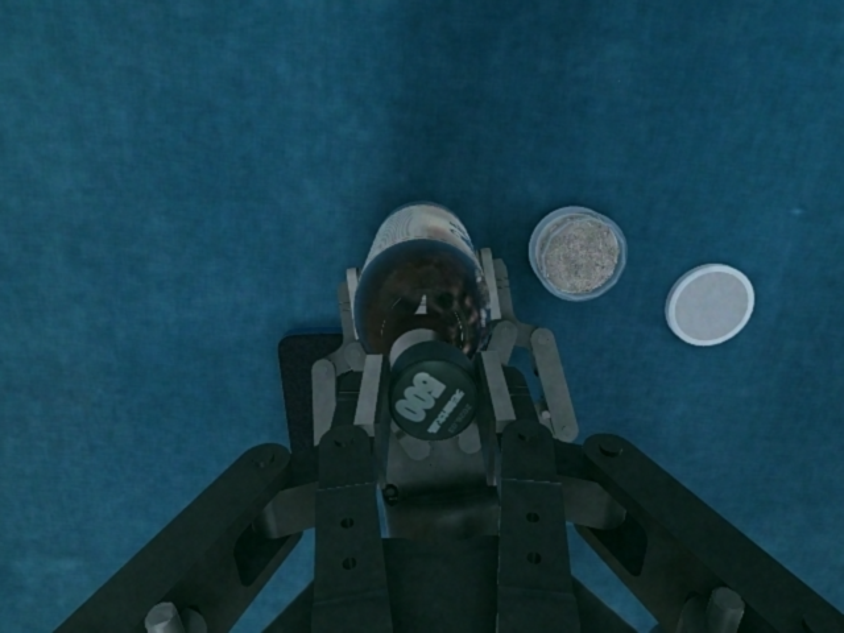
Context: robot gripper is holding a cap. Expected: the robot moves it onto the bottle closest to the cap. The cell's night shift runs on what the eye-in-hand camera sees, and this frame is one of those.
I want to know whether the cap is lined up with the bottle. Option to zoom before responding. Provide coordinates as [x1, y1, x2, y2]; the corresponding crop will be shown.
[350, 280, 510, 440]
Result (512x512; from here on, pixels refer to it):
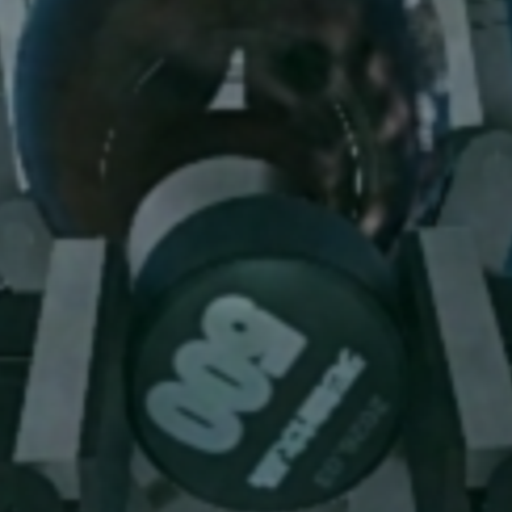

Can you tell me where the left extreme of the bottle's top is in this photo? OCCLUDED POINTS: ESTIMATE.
(127, 255)

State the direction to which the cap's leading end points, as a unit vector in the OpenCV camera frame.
[0.00, -0.33, 0.95]

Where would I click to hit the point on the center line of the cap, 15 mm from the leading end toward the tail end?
(267, 388)

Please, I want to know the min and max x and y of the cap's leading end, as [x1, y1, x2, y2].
[129, 194, 399, 438]

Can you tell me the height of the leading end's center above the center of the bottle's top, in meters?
0.0232 m

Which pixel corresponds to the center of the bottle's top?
(231, 253)

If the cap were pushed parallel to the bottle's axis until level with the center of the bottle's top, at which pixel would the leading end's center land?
(260, 231)

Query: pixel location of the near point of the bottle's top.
(229, 155)

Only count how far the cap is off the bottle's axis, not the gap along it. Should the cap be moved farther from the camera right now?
Yes

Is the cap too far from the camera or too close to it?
Too close to the camera, by 2.8 mm.

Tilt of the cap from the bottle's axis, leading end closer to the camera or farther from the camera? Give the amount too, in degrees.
0 degrees

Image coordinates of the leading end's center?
(264, 319)

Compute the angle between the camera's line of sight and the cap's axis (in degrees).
26 degrees
